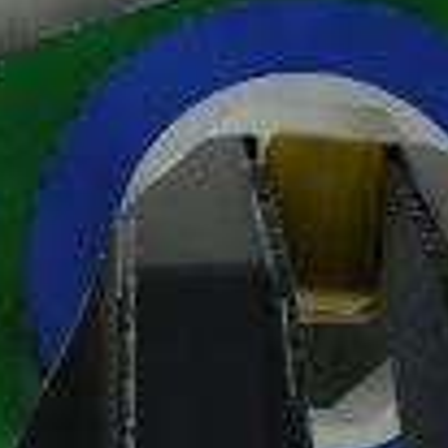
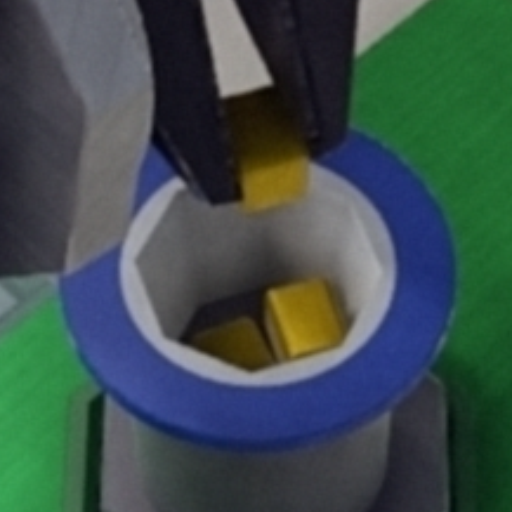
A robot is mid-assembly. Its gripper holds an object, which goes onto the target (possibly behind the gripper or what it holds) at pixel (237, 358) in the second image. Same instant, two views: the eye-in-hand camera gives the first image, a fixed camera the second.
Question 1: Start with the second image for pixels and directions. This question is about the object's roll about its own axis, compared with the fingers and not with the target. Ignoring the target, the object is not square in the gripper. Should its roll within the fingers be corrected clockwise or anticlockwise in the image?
Anticlockwise

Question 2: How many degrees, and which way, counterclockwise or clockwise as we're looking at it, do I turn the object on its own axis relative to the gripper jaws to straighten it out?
7 degrees counterclockwise

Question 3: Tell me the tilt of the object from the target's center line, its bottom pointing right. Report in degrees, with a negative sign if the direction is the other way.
0

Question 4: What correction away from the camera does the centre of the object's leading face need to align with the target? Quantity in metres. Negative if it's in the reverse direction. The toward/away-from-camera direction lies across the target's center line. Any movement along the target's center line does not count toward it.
-0.0048

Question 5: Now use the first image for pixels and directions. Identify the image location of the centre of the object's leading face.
(314,231)

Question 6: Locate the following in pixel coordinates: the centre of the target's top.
(339,253)

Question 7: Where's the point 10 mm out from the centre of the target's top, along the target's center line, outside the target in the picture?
(349,235)

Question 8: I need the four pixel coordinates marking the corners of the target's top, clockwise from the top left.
(292,191), (382,192), (386,315), (294,315)

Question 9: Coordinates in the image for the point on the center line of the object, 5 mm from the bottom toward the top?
(320,219)

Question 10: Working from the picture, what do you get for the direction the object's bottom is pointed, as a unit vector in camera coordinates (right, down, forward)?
[0.01, 0.30, 0.95]

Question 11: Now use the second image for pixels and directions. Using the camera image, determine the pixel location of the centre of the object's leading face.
(259,169)

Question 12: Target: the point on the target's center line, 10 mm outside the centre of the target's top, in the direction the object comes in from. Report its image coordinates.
(235,314)

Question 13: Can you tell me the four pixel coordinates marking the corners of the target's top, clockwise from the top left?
(186,334), (249,309), (288,384), (224,409)

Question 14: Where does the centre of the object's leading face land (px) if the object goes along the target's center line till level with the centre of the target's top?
(262,323)

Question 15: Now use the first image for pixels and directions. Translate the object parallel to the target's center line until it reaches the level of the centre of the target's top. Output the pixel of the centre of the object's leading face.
(287,288)

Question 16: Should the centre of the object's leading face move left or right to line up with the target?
Right

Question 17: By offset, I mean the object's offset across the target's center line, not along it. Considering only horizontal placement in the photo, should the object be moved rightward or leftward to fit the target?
It should be moved rightward.

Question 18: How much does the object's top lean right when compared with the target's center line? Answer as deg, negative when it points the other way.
0

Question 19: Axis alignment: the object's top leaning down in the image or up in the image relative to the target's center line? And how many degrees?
0°
